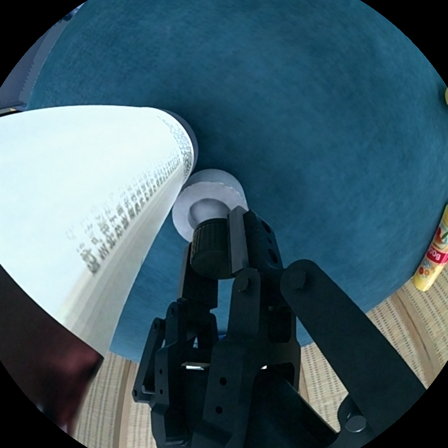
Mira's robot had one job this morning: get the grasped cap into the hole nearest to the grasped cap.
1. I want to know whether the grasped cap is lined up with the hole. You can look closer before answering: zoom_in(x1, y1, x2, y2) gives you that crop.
zoom_in(160, 120, 310, 270)
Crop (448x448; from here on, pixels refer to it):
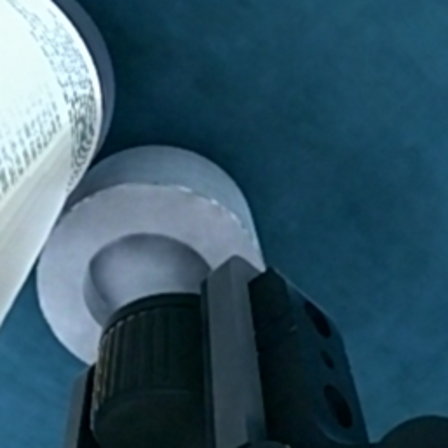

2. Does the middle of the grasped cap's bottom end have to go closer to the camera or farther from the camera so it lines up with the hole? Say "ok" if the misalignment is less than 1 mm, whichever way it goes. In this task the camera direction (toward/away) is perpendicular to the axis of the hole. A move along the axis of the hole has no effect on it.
farther

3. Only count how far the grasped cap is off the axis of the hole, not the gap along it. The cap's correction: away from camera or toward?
Away from the camera.

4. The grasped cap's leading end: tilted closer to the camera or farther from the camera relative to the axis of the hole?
closer

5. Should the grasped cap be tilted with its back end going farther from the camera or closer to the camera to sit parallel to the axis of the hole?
closer

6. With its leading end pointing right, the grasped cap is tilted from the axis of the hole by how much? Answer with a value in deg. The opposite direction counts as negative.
-2

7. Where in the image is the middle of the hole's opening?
[150, 293]

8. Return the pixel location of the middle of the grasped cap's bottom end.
[180, 349]

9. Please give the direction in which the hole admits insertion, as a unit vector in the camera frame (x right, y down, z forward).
[-0.01, -0.54, 0.84]

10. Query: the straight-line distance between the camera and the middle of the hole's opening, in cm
12.8 cm

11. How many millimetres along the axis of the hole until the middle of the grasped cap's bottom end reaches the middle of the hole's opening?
28.2 mm

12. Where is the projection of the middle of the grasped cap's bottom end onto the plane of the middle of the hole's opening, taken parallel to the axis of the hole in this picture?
[181, 276]
